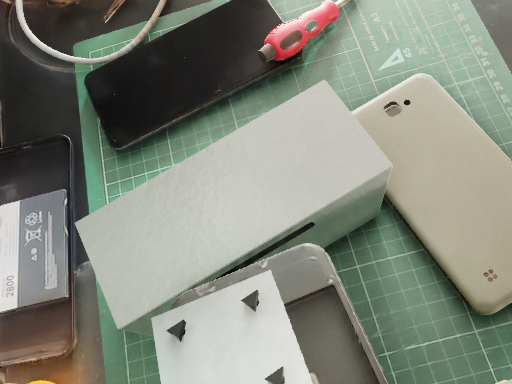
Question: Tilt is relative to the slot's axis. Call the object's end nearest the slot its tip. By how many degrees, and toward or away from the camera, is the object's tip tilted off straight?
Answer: 6 degrees, away from the camera.
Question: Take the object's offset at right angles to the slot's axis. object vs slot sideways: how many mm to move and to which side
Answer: 5.6 mm, right
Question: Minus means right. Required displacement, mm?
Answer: -5.6 mm
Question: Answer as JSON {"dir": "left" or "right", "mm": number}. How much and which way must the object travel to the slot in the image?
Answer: {"dir": "right", "mm": 5.6}
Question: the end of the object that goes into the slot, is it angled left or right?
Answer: right
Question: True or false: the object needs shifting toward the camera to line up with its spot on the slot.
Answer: False
